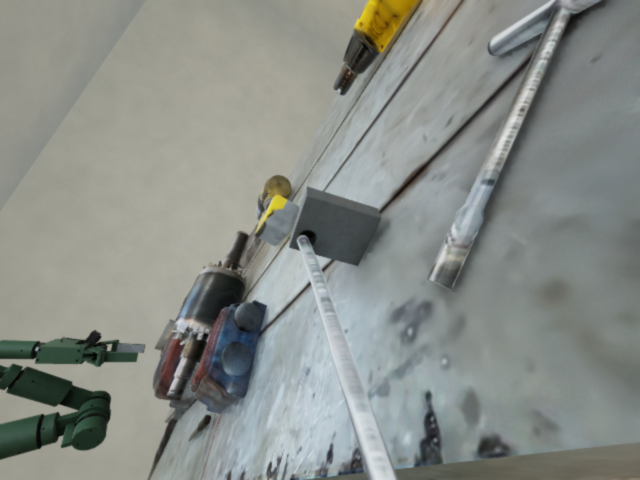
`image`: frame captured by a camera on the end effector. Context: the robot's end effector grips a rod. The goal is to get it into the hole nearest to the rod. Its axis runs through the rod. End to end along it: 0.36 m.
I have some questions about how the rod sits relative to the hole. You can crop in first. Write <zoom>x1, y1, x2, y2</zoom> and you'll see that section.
<zoom>240, 190, 340, 290</zoom>
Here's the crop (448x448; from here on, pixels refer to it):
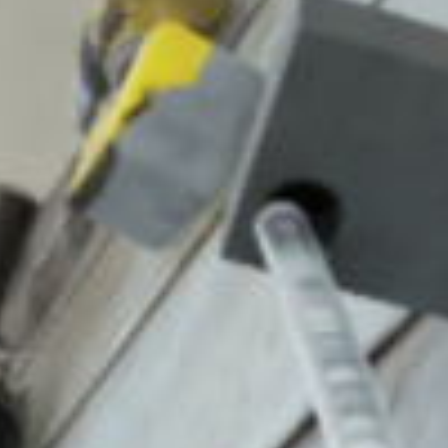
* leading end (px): [280, 224]
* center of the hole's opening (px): [301, 217]
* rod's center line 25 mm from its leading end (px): [302, 296]
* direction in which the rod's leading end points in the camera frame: [-0.19, -0.47, 0.86]
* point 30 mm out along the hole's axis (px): [299, 313]
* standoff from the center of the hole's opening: 1 mm
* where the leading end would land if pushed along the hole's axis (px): [280, 220]
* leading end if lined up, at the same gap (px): [301, 220]
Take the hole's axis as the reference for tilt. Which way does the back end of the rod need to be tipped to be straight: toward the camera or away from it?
The back end needs to be tipped away from the camera.
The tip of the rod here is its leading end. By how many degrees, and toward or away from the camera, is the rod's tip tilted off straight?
3 degrees, away from the camera.
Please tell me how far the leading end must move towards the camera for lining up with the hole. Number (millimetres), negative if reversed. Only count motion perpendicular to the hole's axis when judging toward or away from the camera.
1
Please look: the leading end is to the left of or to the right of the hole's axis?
left
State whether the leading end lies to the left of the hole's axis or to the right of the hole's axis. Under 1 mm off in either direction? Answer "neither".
left
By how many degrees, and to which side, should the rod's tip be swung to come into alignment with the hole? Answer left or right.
9 degrees, right
